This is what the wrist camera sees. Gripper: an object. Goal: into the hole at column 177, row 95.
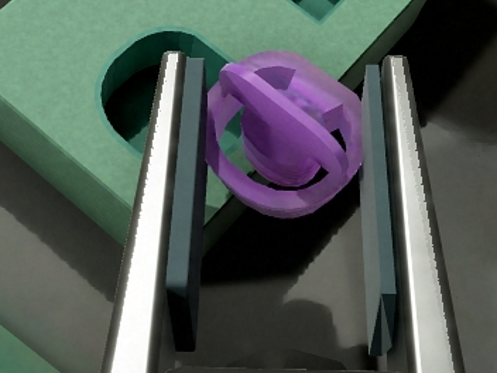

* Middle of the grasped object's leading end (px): (282, 150)
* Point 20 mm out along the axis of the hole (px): (185, 44)
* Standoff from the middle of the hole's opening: 11.8 mm
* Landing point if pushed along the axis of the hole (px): (272, 175)
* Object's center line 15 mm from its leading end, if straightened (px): (297, 113)
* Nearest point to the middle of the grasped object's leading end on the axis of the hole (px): (182, 67)

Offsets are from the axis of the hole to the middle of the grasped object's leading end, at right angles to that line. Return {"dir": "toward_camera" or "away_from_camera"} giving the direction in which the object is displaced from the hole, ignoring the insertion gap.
{"dir": "toward_camera"}

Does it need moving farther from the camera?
Yes.

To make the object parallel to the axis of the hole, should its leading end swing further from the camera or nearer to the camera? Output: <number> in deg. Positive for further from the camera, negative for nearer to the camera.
-6

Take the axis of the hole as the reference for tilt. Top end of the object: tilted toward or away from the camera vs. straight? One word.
toward
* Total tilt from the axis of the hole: 10 deg
